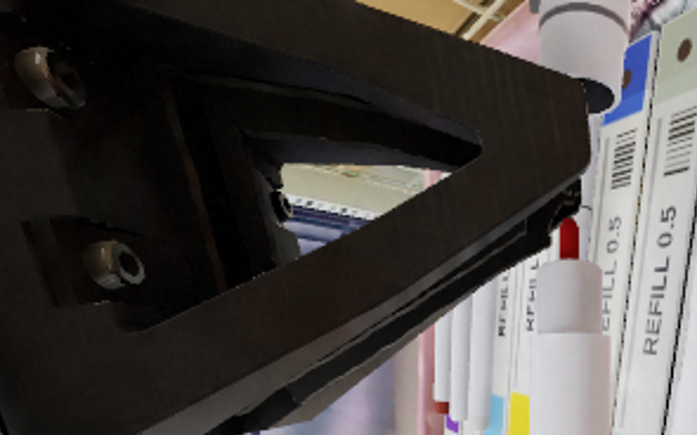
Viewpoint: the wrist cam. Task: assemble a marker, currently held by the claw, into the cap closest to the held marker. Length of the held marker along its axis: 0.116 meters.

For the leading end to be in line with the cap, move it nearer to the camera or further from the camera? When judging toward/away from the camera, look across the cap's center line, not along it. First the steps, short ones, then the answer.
Leading end at x=569, y=217, cap at x=578, y=97
Gap along the axis ≈ 19.4 mm
Pushed straight in, it lands at x=579, y=76
Its miss has a component of 21.2 px nearer to the camera
Scale that way ≈ 3.49 px/mm
Offset = 21.2 / 3.49 = 6.1 mm
Answer: further

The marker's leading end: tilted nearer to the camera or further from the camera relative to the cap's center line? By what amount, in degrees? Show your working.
If it were straight, the marker would be seen about 75° from end-on
It's seen about 72° from end-on
Its rear end leans 75 - 72 = 3° nearer to the camera, so its leading end points further from the camera
Answer: 3 deg further

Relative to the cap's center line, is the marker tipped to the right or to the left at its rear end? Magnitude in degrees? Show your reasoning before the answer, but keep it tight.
Leading end at x=569, y=217
20 mm back along its center line: x=569, y=350
If it were straight, that would be at x=559, y=350
The difference has a component of 10.6 px to the right
At about 6.23 px/mm, that's 10.6 / 6.23 = 1.7 mm
Its rear end leans asin(1.7 / 20) = 5° that way, so its leading end points to the left
Answer: 5 deg right

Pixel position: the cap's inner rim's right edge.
x=615, y=100

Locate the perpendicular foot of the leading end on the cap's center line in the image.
x=568, y=228
